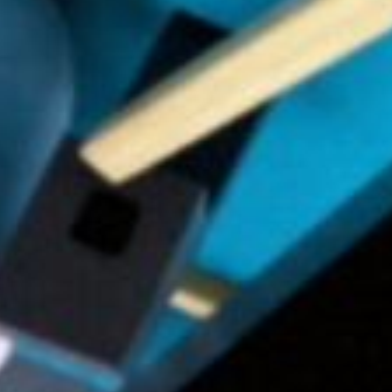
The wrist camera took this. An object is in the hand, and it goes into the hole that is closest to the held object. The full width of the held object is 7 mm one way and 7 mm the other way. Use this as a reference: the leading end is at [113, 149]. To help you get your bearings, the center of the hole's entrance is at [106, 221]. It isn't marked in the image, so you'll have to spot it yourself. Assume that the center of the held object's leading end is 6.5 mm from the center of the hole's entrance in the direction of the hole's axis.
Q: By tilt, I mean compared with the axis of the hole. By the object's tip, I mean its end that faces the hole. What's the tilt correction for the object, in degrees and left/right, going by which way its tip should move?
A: 14° right
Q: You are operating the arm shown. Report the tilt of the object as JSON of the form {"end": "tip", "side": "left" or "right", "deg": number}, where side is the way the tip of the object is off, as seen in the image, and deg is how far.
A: {"end": "tip", "side": "left", "deg": 14}
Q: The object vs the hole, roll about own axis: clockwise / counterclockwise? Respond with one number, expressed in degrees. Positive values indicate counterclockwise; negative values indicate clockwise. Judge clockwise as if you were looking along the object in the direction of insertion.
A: -15
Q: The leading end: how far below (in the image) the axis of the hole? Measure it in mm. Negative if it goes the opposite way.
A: -8.7
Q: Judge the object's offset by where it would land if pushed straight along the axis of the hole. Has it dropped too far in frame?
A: No
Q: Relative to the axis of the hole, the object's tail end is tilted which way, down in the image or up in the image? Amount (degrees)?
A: down, 1°
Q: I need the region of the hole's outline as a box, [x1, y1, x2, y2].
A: [65, 184, 145, 258]
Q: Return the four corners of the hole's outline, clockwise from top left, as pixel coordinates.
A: [93, 184], [145, 205], [119, 258], [65, 237]
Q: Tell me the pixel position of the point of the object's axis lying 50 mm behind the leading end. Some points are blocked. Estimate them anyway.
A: [204, 93]
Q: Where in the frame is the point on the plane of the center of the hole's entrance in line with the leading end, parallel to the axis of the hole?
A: [115, 157]
